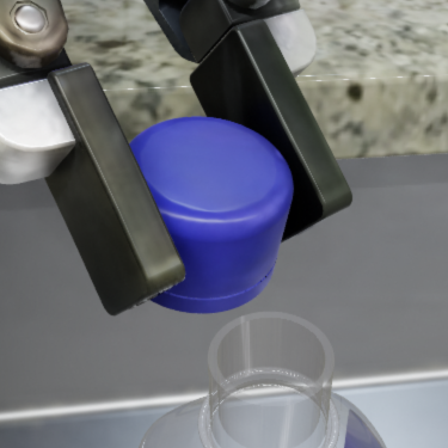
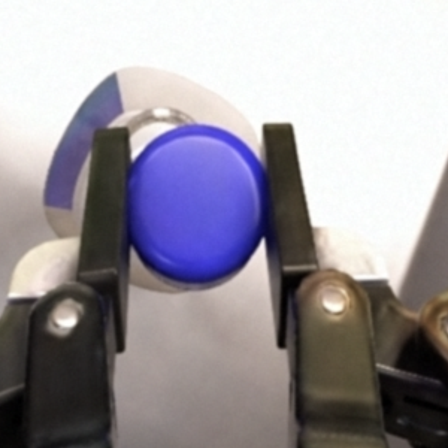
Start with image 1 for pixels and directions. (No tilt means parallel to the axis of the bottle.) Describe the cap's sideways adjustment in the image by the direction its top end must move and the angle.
Left, 7°

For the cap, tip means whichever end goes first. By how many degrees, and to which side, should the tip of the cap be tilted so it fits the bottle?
7° to the right

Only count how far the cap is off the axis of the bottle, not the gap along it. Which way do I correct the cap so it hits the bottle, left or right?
right

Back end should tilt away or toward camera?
away

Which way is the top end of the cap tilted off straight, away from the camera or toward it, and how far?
Toward the camera, 5 degrees

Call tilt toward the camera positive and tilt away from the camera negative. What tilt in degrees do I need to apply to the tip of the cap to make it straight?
+5°

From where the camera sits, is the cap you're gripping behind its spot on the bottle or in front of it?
Behind

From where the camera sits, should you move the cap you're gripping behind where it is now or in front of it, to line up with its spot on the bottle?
In front

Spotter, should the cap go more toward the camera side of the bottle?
Yes
